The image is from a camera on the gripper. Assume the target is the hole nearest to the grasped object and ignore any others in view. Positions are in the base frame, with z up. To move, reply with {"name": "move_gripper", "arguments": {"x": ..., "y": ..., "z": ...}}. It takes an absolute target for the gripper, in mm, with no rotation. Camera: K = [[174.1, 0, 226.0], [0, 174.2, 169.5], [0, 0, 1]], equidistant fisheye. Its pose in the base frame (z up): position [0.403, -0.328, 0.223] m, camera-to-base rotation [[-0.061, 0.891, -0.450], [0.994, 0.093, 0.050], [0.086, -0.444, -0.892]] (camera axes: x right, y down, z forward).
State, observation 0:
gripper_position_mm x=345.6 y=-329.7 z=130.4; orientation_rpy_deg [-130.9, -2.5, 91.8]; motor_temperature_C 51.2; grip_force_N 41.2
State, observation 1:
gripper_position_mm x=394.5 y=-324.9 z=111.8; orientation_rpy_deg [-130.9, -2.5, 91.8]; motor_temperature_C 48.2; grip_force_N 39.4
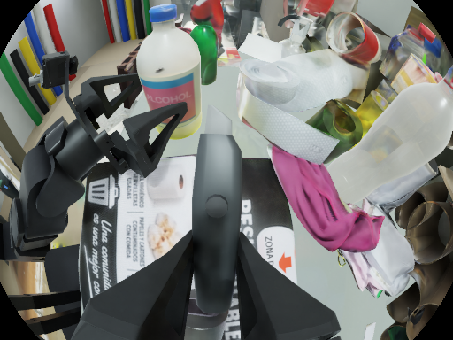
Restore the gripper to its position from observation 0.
{"name": "move_gripper", "arguments": {"x": 345.6, "y": -329.7, "z": 130.4}}
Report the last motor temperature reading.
48.2 C
